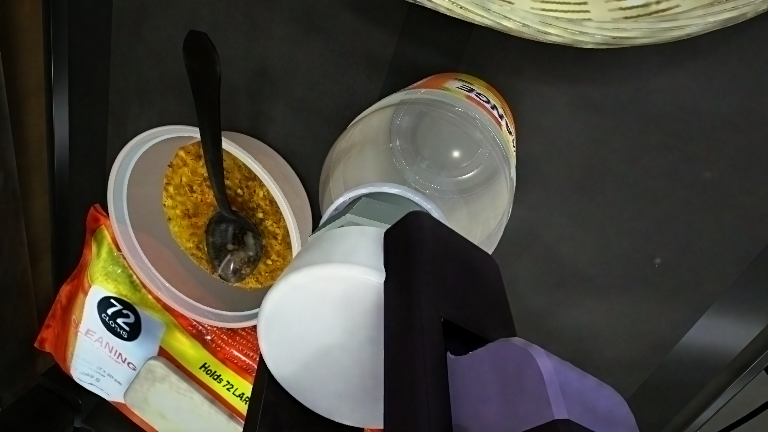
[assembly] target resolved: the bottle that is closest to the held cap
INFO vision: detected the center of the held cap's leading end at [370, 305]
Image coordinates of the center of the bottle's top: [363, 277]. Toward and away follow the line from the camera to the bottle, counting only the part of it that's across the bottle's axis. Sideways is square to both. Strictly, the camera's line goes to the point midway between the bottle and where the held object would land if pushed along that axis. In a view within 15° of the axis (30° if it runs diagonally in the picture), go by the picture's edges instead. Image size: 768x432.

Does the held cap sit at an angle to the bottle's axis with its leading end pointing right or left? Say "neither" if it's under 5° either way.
neither

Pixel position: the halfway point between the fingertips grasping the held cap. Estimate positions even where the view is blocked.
[374, 291]

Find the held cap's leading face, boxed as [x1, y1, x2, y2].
[287, 225, 460, 375]

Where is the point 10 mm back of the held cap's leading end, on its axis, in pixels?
[355, 340]

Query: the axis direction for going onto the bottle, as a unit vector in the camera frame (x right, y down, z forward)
[0.27, -0.38, 0.88]

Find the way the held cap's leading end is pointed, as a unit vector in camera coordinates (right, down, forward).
[0.23, -0.41, 0.88]

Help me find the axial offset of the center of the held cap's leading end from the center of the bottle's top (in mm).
9.3

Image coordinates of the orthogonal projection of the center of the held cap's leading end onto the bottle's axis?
[348, 301]

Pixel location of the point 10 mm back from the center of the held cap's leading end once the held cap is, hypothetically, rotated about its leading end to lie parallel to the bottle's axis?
[353, 338]
